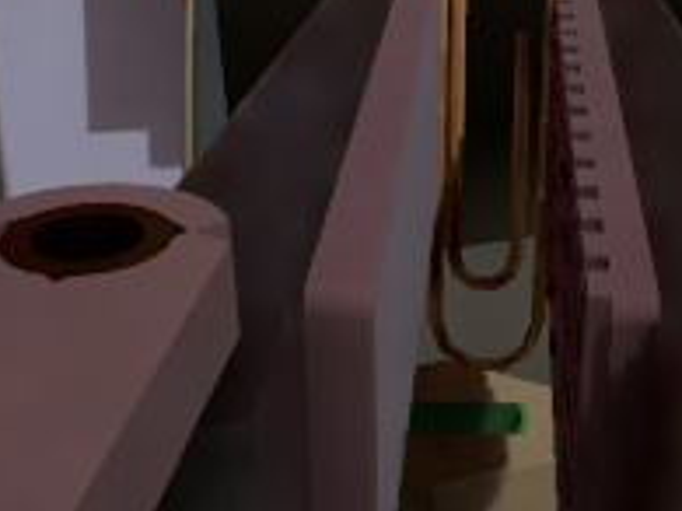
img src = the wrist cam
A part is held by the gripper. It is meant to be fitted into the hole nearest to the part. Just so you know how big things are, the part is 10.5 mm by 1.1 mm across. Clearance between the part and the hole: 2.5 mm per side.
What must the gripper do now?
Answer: Shift the part 4.1 mm to the left and 3.0 mm away from the viewer. Then push it straight in.
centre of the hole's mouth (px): (440, 416)
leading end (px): (485, 370)
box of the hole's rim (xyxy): [355, 400, 522, 433]
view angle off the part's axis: 65°
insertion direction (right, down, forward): [-0.01, 0.91, 0.41]
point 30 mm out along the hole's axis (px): (440, 105)
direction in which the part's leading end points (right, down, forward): [-0.02, 0.91, 0.41]
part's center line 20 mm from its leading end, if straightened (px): (488, 157)
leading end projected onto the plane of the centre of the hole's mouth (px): (484, 431)
